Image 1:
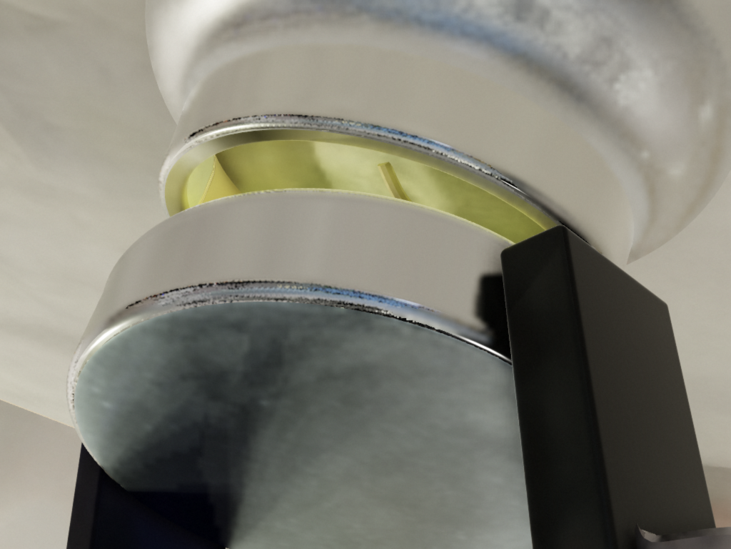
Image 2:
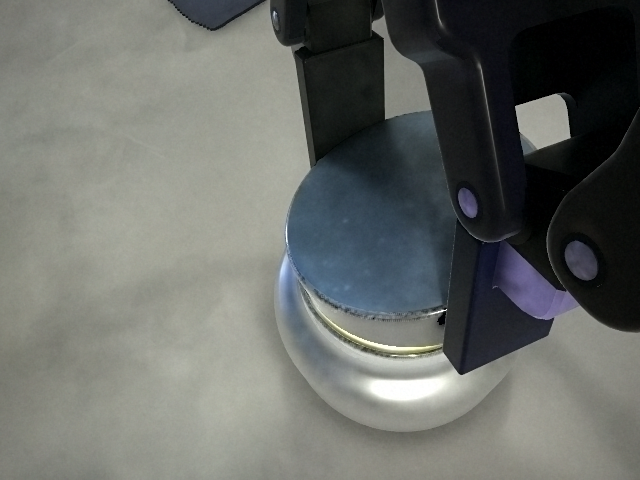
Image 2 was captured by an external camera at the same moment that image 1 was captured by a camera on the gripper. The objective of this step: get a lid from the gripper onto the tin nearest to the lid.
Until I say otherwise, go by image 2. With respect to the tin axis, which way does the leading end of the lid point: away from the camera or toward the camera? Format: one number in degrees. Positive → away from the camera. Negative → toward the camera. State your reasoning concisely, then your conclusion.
Leading end at [418, 232]
10 mm back along its center line: [409, 208]
If it were straight, that would be at [419, 213]
The difference has a component of 5.6 px away from the camera
At about 3.63 px/mm, that's 5.6 / 3.63 = 1.5 mm
Its tail end leans asin(1.5 / 10) = 9° that way, so its leading end points toward the camera
Answer: -9
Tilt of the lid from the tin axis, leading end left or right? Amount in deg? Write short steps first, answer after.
Leading end at [418, 232]
10 mm back along its center line: [409, 208]
If it were straight, that would be at [419, 213]
The difference has a component of 10.4 px left
At about 4.26 px/mm, that's 10.4 / 4.26 = 2.4 mm
Its tail end leans asin(2.4 / 10) = 14° that way, so its leading end points right
Answer: right, 14°
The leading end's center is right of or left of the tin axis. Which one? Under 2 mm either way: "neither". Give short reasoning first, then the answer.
Leading end at [418, 232], tin at [399, 253]
Gap along the axis ≈ 12.8 mm
Pushed straight on, it lands at [415, 254]
Its miss has a component of 16.9 px right
Scale that way ≈ 3.66 px/mm
Offset = 16.9 / 3.66 = 4.6 mm
Answer: right
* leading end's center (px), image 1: [353, 376]
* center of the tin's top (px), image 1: [377, 270]
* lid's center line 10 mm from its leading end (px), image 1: [339, 446]
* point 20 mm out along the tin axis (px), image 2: [400, 217]
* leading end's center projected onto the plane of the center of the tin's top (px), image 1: [381, 286]
